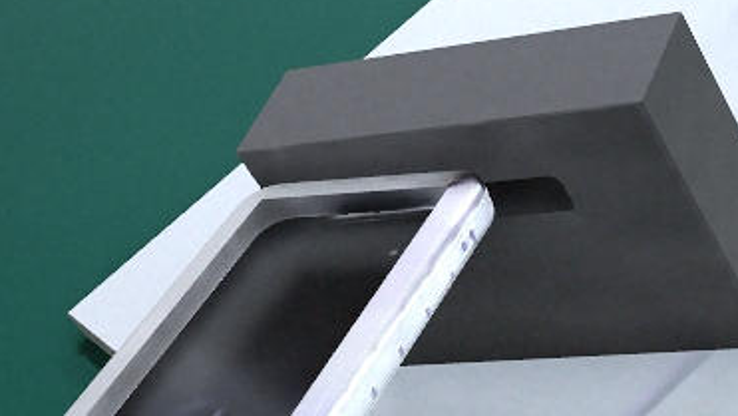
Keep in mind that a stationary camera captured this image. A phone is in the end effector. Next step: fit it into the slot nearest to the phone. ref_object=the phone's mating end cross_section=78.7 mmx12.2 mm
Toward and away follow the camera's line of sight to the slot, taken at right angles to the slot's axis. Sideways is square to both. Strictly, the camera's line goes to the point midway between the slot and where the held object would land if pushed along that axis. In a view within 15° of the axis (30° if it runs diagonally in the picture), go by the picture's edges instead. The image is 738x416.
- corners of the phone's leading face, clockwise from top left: (267, 182), (476, 166), (491, 202), (283, 215)
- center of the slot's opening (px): (442, 205)
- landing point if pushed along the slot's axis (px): (380, 184)
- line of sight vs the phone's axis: 46.7 degrees
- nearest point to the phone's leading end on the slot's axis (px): (439, 212)
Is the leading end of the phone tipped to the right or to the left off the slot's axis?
right
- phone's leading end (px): (376, 191)
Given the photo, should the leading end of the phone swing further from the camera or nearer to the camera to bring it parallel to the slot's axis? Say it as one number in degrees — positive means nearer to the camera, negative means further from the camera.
+6.5
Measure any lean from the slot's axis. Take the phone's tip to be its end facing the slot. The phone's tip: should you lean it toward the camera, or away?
toward
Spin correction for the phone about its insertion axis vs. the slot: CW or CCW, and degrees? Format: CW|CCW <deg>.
CCW 2.9
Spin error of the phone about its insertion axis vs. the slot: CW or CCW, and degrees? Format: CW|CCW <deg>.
CW 2.9
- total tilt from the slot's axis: 8.4 degrees
